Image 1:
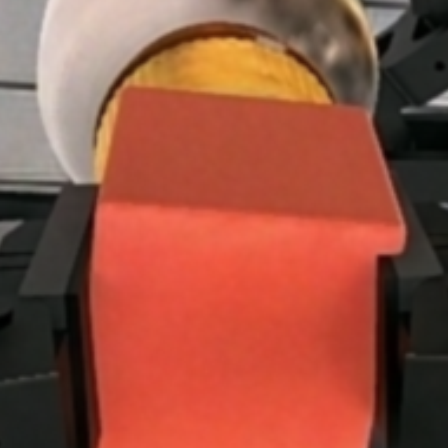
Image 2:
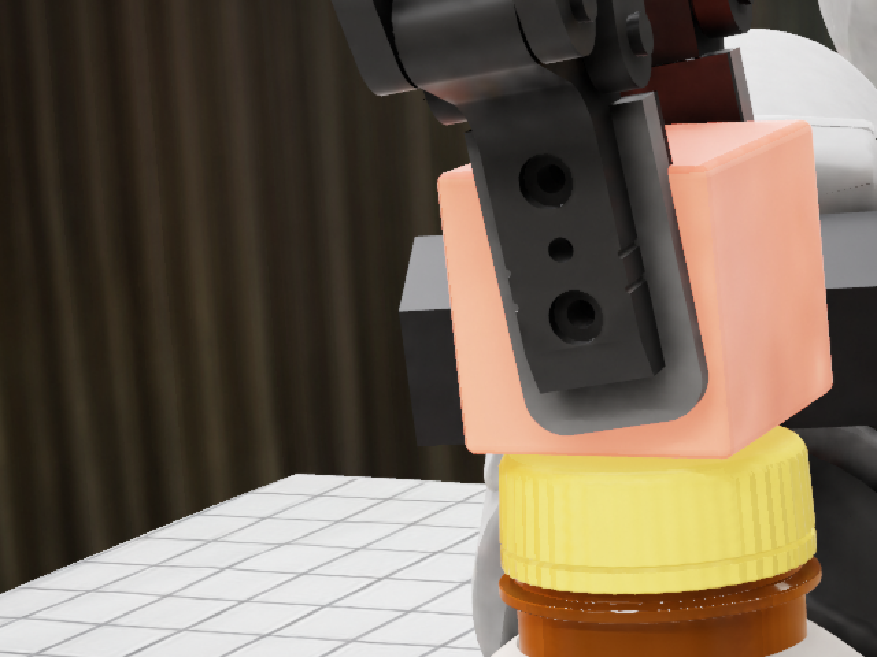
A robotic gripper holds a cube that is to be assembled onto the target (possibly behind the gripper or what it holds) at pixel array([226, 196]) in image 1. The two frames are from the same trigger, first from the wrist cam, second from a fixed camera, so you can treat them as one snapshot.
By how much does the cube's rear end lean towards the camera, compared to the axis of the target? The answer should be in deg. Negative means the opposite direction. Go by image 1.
1
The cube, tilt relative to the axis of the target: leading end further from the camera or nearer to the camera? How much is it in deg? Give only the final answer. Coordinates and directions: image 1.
1° further
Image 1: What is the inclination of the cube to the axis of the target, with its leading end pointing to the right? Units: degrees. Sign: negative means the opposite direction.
3
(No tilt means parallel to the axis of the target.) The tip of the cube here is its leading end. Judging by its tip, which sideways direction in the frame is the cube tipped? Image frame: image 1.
Right
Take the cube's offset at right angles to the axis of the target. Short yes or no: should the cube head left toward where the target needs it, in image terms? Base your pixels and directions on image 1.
Yes
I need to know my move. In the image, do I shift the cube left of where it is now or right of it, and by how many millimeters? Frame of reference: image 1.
Left of it, 0.8 mm
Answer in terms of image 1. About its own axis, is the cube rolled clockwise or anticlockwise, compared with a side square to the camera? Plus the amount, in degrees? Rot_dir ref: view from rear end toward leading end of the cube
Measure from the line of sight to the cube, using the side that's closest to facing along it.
8° clockwise
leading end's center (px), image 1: (232, 204)
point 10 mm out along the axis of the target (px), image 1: (231, 231)
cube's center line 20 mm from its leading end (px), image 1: (234, 279)
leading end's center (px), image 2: (653, 422)
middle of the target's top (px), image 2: (651, 442)
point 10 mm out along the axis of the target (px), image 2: (646, 363)
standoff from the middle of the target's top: 2.3 mm
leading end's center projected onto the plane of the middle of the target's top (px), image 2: (654, 440)
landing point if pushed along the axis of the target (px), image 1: (231, 196)
